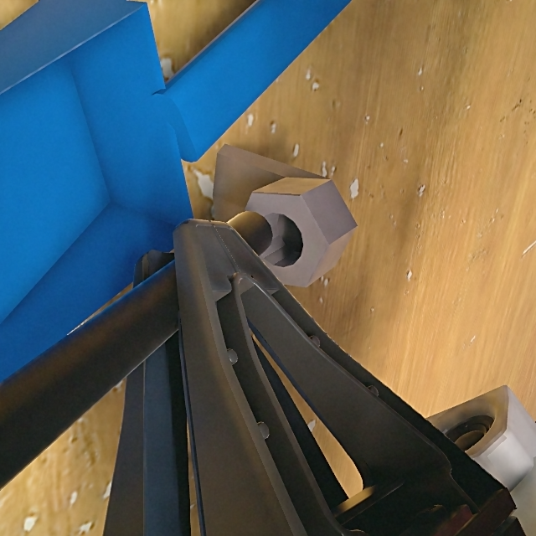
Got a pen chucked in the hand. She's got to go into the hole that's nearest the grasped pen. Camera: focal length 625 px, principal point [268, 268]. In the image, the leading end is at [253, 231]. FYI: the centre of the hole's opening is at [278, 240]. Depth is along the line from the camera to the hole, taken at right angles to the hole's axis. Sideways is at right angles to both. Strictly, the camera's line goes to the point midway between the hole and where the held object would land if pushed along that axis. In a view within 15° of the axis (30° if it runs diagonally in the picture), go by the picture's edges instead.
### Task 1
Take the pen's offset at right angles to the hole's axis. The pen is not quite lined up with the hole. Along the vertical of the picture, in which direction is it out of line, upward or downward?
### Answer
Upward

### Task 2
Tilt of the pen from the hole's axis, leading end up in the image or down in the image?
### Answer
Up

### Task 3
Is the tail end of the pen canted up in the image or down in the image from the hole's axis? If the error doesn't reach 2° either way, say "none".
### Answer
Down

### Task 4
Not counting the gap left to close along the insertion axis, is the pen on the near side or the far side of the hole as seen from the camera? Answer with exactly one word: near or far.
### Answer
near

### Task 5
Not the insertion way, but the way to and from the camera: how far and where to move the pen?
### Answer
3.6 mm farther from the camera

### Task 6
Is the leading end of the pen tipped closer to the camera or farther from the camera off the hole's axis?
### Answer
Farther

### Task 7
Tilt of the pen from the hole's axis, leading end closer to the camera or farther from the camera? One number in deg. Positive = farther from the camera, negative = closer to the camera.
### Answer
6
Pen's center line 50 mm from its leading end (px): [138, 323]
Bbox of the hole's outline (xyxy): [254, 213, 303, 266]
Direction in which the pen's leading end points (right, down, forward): [0.38, -0.37, 0.85]
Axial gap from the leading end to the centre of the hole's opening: 12.3 mm
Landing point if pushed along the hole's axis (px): [279, 218]
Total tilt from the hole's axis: 9°
